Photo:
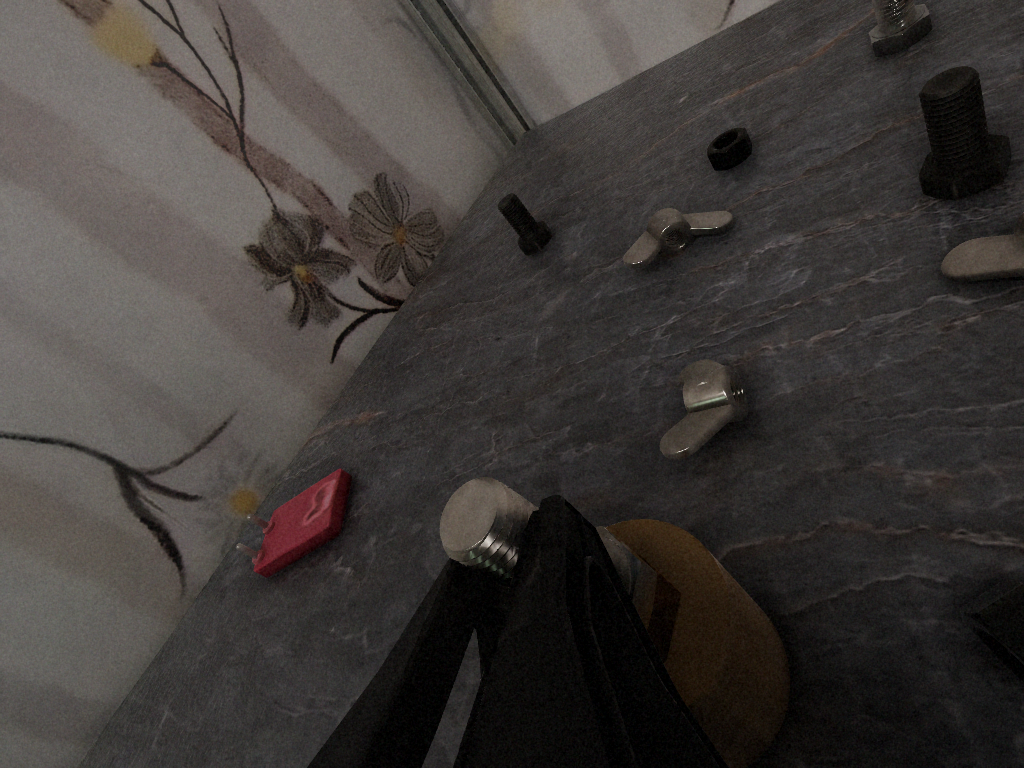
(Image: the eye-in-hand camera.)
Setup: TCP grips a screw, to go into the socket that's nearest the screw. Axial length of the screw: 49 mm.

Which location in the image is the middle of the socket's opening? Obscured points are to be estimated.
(623, 614)

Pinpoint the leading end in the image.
(606, 597)

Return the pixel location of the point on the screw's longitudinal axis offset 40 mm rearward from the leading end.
(499, 532)

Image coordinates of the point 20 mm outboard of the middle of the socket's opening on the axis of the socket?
(580, 580)

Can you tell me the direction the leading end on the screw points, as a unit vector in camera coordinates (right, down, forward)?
[0.60, 0.53, 0.60]

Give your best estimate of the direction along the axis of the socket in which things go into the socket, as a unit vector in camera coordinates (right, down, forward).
[0.59, 0.61, 0.53]

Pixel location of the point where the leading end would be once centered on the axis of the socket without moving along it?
(597, 594)

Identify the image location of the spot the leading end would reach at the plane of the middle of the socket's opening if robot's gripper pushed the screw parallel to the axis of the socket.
(631, 617)

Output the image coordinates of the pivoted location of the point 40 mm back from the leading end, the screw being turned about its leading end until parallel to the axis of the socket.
(501, 513)

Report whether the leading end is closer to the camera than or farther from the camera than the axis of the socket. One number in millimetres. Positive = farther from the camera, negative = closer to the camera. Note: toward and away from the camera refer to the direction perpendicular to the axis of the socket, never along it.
-2

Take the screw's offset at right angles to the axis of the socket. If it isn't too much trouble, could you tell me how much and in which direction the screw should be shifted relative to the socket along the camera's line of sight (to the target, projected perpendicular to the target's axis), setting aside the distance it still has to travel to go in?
2 mm away from the camera

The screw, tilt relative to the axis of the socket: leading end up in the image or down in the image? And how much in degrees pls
Up, 4.2°

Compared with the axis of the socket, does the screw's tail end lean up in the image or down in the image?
Down

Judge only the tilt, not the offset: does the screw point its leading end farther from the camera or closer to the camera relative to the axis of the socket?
Farther

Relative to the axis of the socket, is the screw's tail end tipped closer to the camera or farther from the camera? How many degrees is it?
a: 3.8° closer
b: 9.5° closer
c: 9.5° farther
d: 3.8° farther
a
